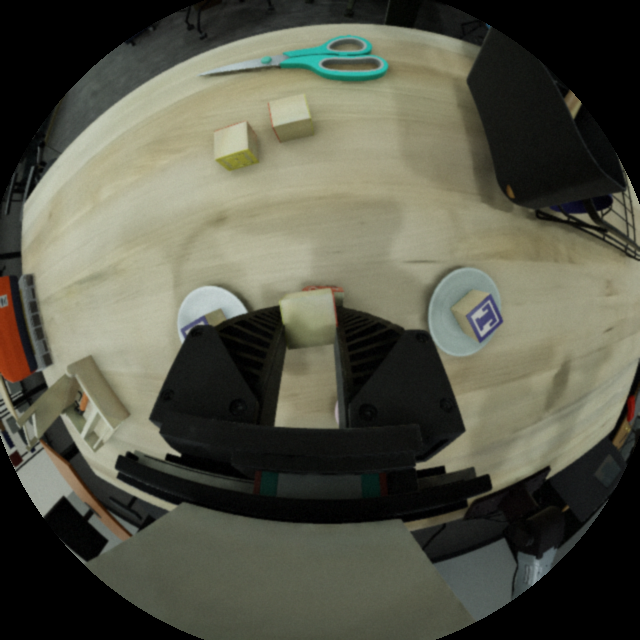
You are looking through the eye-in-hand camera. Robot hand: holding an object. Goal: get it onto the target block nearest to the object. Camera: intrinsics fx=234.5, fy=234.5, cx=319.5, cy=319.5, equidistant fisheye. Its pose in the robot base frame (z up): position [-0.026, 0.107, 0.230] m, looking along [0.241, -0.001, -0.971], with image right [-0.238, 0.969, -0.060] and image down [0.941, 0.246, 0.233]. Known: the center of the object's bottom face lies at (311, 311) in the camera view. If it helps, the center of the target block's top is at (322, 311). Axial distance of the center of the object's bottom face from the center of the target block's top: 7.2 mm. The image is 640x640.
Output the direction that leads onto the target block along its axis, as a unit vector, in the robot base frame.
[0.00, 0.00, -1.00]

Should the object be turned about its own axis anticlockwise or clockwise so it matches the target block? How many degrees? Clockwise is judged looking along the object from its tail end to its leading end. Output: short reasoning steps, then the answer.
Across its leading end, its midline runs from (289, 314) to (334, 308)
Matched to the target block, that would run from (289, 311) to (334, 312)
So it's rolled about 9° anticlockwise
So: Clockwise, 9°

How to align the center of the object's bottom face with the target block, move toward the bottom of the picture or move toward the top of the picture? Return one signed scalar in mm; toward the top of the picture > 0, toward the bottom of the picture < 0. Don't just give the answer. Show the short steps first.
Leading end at (311, 311), target block at (322, 311)
Gap along the axis ≈ 7.2 mm
Pushed straight on, it lands at (312, 309)
Its miss has a component of 1.7 px toward the top of the picture
Scale that way ≈ 1.4 px/mm
Offset = 1.7 / 1.4 = 1.2 mm
So: -1.2

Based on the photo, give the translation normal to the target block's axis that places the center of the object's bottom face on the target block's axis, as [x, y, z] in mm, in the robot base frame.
[-0.4, 6.7, 0.0]

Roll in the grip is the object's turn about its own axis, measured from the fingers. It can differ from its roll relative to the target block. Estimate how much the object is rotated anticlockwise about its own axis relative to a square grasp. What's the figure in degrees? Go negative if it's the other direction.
9

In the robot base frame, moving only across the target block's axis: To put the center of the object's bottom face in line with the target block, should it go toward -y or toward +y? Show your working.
Move to the right ≈ 6.6 mm, along [-0.24, 0.97, 0.00]
Move toward the bottom of the picture ≈ 1.2 mm, along [0.97, 0.24, 0.00]
y: 6.6 × 0.97 + 1.2 × 0.24 = 6.7 mm
So: +y

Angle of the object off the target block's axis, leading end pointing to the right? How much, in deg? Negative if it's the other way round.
-3

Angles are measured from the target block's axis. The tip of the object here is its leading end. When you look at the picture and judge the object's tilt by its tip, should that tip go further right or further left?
The tip should go further right.

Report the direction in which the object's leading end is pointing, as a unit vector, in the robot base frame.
[0.01, -0.05, -1.00]

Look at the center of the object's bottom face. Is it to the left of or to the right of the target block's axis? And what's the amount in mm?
Left, 6.6 mm

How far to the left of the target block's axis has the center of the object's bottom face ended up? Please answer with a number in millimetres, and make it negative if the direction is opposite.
6.6

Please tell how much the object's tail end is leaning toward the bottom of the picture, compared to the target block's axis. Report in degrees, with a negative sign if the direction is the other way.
0
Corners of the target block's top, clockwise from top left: (301, 289), (343, 290), (342, 333), (301, 331)
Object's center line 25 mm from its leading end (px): (310, 320)
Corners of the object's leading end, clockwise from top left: (286, 293), (331, 287), (336, 329), (293, 335)
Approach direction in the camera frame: [0.06, -0.23, 0.97]
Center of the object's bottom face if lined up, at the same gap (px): (321, 313)
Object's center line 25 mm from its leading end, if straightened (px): (307, 320)
